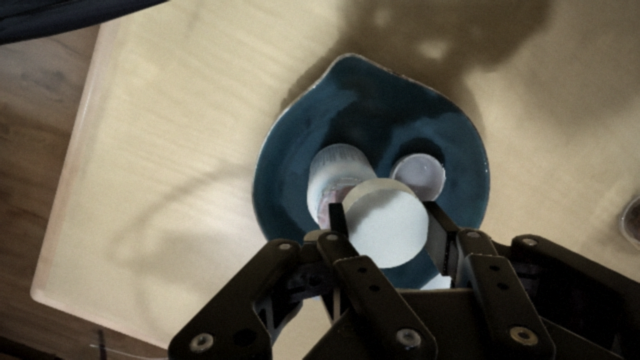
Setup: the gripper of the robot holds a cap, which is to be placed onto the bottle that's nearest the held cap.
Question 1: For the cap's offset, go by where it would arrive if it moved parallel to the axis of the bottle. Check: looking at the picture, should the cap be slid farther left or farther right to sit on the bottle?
Farther left
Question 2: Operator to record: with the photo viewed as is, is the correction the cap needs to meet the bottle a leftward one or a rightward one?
Leftward
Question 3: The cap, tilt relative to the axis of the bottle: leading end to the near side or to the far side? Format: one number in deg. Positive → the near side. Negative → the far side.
-1.0
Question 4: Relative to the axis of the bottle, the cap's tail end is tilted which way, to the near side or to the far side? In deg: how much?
near side, 1.0°
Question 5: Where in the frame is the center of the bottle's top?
x=348, y=215
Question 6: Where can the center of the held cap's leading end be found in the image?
x=379, y=216
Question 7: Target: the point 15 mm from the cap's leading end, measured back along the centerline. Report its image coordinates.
x=384, y=228
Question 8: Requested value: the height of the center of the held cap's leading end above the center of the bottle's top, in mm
11.7 mm
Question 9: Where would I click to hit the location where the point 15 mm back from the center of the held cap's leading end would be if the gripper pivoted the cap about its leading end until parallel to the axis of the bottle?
x=384, y=229
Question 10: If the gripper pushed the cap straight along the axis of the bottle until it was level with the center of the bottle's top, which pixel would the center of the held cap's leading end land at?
x=376, y=207
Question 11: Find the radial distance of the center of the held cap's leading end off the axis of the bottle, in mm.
16.3 mm
